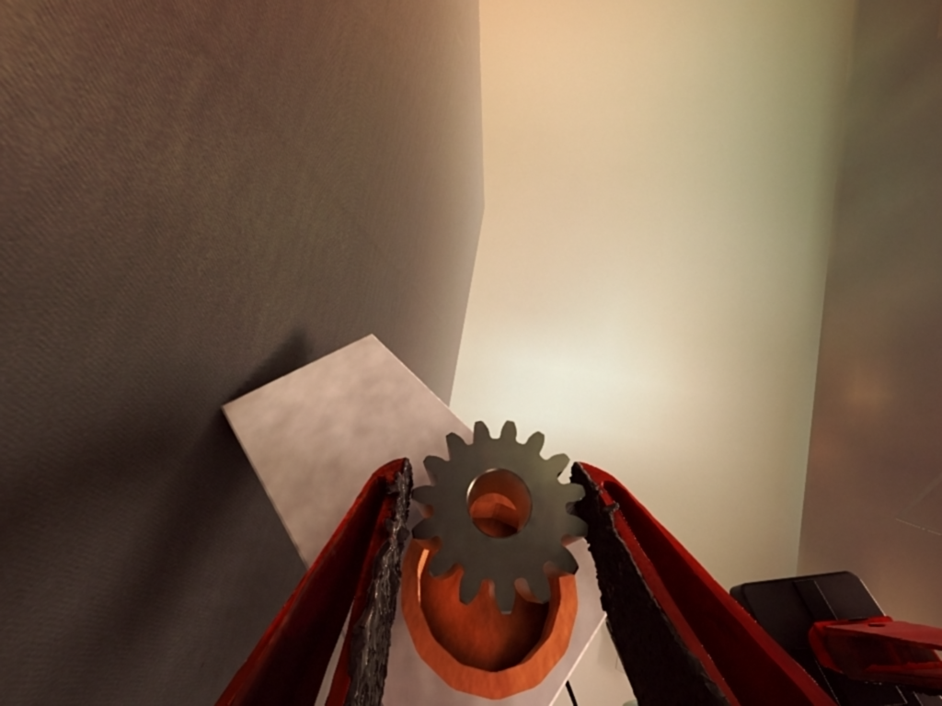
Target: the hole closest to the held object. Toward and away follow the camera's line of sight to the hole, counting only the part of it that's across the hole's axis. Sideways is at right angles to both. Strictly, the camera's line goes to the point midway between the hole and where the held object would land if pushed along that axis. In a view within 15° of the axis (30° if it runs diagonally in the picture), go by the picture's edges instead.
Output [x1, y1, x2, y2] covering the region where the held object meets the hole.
[260, 306, 660, 706]
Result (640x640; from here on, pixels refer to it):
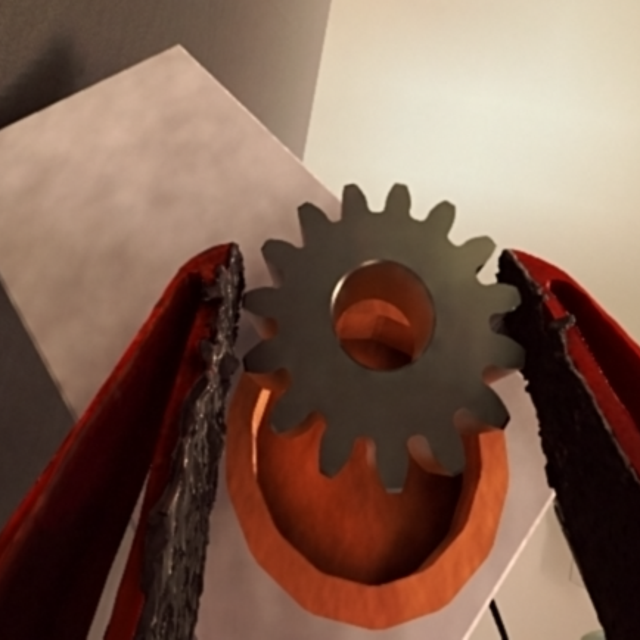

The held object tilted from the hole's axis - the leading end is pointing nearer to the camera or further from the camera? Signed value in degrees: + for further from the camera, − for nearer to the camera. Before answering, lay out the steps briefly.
Leading end at [373, 342]
20 mm back along its center line: [380, 320]
If it were straight, that would be at [388, 298]
The difference has a component of 22.0 px nearer to the camera
At about 6.16 px/mm, that's 22.0 / 6.16 = 3.6 mm
Its back end leans asin(3.6 / 20) = 10° that way, so its leading end points further from the camera
Answer: 10

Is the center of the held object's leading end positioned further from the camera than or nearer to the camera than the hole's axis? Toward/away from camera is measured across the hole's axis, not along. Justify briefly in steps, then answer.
Leading end at [373, 342], hole at [367, 429]
Gap along the axis ≈ 14.8 mm
Pushed straight in, it lands at [365, 367]
Its miss has a component of 53.4 px further from the camera
Scale that way ≈ 5.44 px/mm
Offset = 53.4 / 5.44 = 9.8 mm
Answer: Further

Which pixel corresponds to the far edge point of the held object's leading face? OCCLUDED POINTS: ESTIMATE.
[415, 240]

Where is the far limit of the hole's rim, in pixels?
[407, 323]

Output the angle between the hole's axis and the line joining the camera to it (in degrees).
13

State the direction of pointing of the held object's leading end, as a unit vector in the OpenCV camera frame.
[0.00, 0.57, 0.82]
